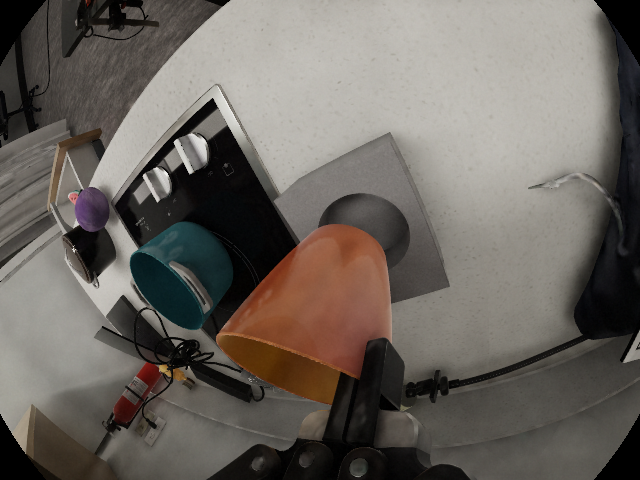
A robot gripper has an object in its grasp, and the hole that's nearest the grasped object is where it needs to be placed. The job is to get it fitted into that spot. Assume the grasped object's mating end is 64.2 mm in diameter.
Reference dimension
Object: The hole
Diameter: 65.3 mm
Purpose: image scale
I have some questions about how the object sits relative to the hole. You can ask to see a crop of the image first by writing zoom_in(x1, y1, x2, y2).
zoom_in(190, 100, 540, 450)
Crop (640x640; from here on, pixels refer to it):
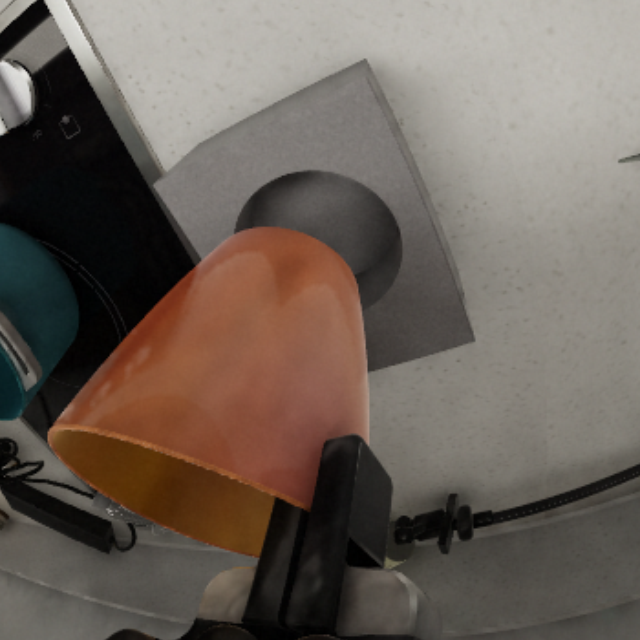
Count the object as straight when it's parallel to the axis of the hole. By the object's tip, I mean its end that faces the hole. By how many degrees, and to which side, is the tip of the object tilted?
2.6° to the right
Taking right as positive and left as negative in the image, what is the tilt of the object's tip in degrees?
2.6°
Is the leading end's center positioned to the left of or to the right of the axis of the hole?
left
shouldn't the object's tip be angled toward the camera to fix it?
no
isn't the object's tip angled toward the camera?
yes
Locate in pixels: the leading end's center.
[283, 285]
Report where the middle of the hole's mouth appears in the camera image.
[316, 251]
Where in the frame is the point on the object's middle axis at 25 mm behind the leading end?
[262, 343]
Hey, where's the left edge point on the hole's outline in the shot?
[234, 230]
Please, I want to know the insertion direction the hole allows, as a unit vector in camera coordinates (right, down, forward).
[0.26, -0.51, 0.82]
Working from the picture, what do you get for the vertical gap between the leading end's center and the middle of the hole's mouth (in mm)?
27.5 mm
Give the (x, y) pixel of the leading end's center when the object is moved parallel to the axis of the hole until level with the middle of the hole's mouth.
[296, 244]
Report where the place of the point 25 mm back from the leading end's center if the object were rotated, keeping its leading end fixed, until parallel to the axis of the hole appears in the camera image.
[268, 333]
